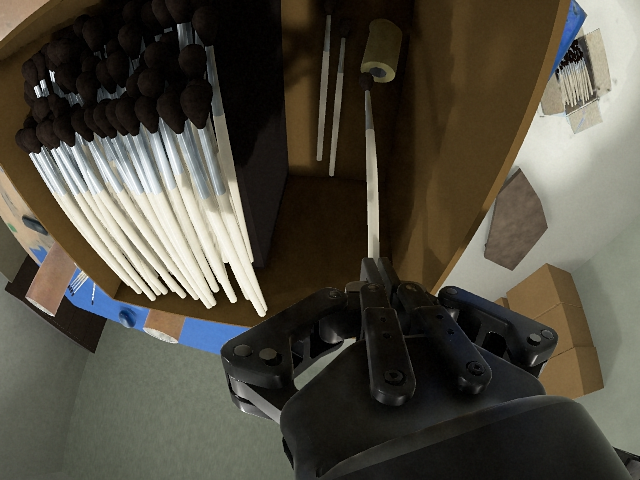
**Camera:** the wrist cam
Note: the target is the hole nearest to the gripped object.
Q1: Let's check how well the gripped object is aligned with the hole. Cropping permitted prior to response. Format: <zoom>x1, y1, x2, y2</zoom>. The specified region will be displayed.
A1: <zoom>320, 50, 420, 150</zoom>
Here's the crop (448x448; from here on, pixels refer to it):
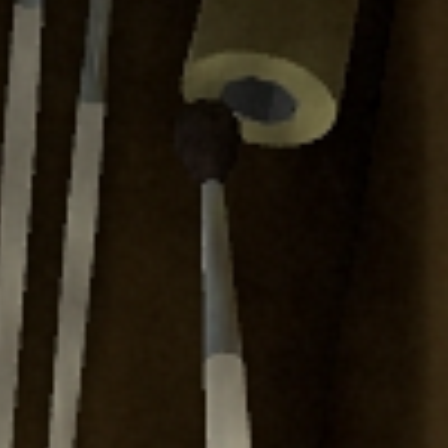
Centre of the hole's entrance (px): [259, 100]
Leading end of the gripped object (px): [205, 109]
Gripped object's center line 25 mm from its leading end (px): [213, 208]
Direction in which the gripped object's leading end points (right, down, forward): [0.03, -0.98, 0.19]
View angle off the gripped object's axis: 45°
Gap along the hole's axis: 3.7 mm
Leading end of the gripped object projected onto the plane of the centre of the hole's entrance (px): [208, 94]
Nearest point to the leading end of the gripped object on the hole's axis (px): [255, 115]
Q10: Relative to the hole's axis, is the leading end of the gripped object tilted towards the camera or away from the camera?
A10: Away
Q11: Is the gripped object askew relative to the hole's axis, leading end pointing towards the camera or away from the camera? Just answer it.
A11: Away
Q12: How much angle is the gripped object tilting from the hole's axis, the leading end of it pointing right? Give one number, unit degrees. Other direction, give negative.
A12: -12
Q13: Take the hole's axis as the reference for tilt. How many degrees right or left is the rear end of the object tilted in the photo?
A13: 12° right.
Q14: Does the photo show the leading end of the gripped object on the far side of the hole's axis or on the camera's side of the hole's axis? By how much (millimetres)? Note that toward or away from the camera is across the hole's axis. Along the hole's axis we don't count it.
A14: 1.8 mm to the far side
